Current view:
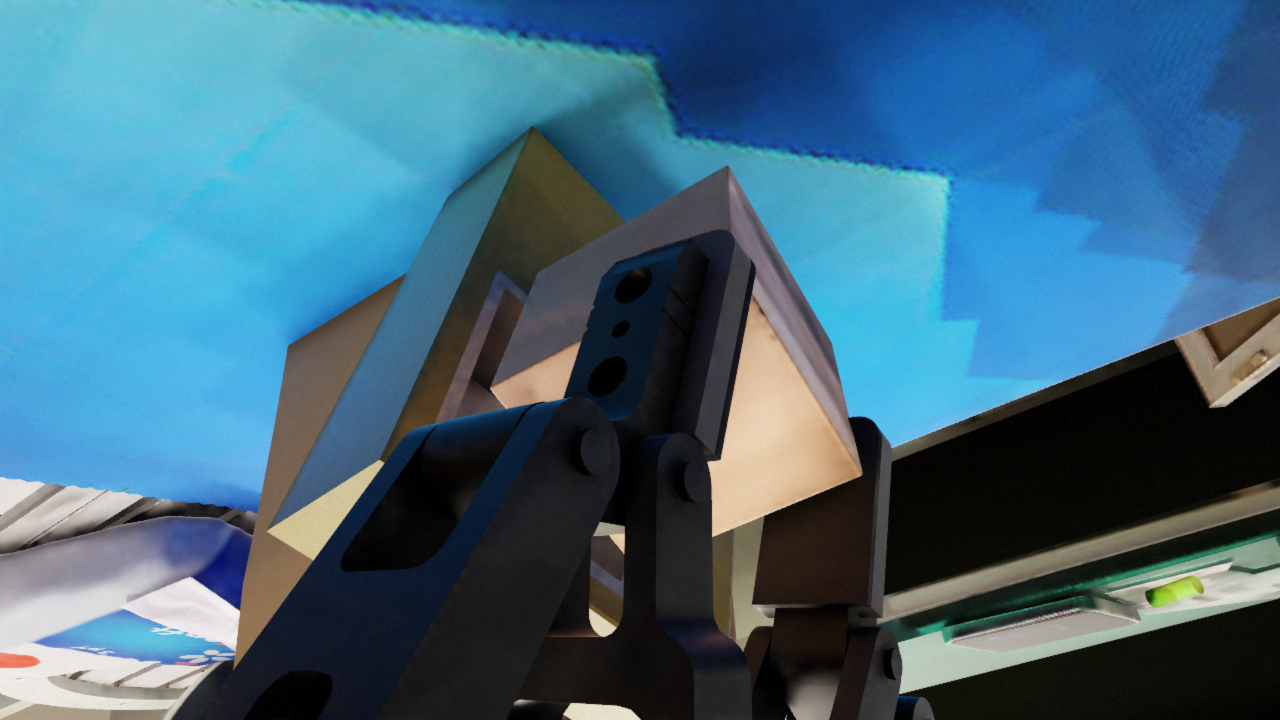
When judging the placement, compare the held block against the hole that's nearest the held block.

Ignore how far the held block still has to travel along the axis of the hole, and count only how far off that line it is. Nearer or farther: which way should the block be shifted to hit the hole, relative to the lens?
Farther

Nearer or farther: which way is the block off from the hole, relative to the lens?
Nearer

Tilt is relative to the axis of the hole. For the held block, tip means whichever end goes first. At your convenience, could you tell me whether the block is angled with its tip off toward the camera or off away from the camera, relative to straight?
Toward

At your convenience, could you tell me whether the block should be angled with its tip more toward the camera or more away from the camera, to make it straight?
Away

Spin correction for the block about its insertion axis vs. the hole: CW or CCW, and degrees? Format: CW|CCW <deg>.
CCW 7
